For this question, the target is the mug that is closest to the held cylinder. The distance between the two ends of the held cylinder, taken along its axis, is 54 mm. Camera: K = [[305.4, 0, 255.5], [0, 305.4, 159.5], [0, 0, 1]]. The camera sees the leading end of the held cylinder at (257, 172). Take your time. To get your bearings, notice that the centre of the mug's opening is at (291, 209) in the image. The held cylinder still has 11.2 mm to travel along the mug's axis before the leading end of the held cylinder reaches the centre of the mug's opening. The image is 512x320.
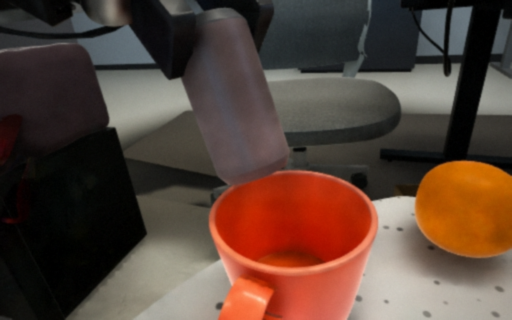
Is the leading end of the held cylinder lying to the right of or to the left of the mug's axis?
Left

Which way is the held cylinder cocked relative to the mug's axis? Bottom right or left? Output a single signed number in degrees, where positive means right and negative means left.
15

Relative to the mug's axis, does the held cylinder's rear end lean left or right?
Left

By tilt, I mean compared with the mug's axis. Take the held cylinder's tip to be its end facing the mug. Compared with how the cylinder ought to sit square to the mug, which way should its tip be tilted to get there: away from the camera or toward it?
Away from the camera

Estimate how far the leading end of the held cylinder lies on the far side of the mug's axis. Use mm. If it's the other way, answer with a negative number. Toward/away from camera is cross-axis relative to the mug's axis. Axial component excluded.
8.4

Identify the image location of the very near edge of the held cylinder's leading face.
(253, 182)

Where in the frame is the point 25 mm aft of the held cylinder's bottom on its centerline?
(233, 106)

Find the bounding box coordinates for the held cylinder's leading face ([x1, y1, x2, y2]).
[225, 160, 289, 186]

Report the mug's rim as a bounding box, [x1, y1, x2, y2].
[215, 173, 371, 266]

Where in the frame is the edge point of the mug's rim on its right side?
(368, 205)

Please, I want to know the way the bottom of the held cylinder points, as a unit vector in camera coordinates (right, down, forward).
[0.33, 0.93, 0.16]

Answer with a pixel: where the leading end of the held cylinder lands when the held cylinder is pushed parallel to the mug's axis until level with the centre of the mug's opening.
(259, 198)
